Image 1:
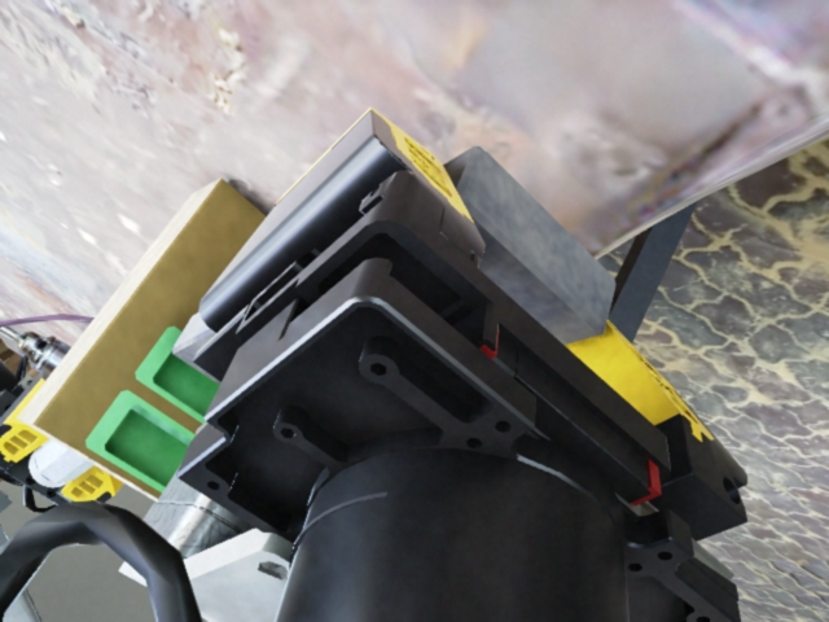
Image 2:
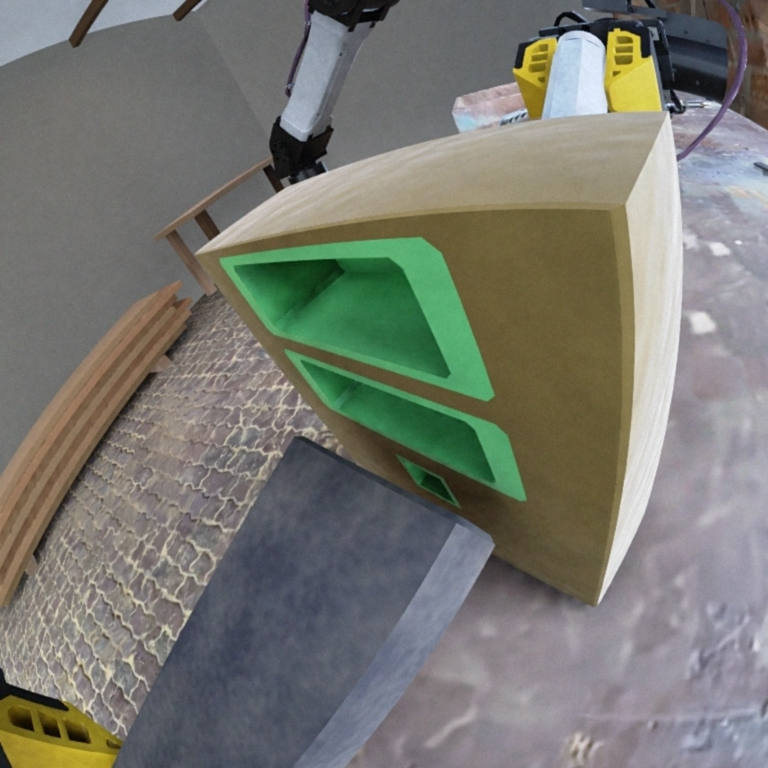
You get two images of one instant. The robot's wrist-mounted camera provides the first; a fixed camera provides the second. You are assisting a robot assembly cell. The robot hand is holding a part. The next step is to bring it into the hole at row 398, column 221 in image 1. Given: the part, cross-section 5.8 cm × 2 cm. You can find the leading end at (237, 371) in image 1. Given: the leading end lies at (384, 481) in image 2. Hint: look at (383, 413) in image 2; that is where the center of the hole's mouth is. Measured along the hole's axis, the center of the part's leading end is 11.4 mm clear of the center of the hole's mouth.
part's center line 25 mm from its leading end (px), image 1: (265, 360)
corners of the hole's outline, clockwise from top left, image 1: (180, 338), (285, 414), (259, 455), (150, 380)
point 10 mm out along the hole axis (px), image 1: (230, 399)
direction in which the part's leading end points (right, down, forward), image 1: [-0.62, 0.25, 0.74]
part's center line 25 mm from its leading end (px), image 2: (333, 569)
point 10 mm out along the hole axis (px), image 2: (356, 444)
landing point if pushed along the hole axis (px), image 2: (413, 446)
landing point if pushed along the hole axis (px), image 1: (227, 371)
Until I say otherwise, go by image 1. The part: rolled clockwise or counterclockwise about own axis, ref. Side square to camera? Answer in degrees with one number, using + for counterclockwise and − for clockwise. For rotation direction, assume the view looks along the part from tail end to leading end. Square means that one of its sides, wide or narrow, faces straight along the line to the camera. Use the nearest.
35
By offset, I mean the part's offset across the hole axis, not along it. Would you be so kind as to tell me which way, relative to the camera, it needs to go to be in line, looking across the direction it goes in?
Toward the camera
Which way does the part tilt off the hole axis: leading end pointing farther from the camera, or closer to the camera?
closer
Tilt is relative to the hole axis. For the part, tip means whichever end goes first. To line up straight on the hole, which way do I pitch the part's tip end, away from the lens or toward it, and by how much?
Away from the lens, 3°
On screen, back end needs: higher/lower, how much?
Lower, 11°
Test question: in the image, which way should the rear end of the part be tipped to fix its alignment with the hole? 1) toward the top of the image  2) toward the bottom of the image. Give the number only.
2
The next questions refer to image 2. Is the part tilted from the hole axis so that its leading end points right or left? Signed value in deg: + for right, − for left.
-10
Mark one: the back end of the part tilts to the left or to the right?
right
